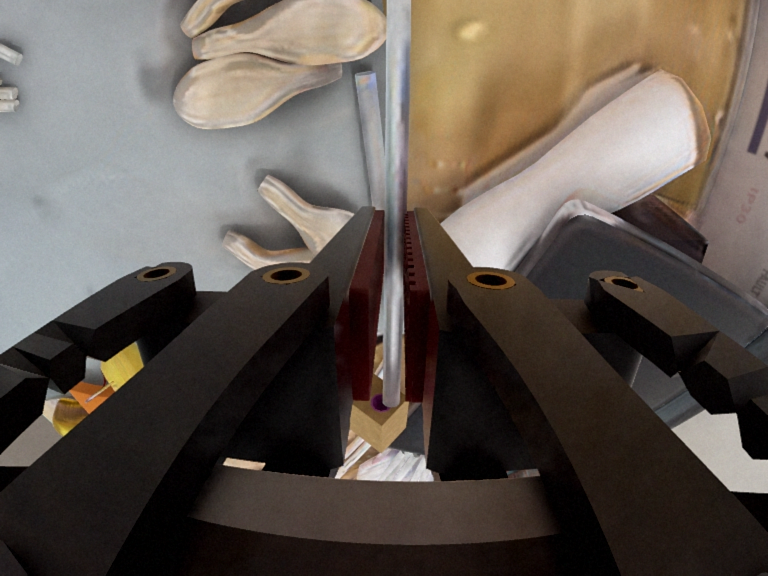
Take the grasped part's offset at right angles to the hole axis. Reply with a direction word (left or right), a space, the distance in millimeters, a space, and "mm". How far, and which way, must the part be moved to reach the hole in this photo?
left 4.0 mm

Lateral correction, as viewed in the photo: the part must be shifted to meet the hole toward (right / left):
Left

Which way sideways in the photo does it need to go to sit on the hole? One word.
left

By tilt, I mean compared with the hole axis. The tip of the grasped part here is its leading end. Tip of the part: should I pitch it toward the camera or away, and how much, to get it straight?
Away, 15°

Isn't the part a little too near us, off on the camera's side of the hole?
Yes
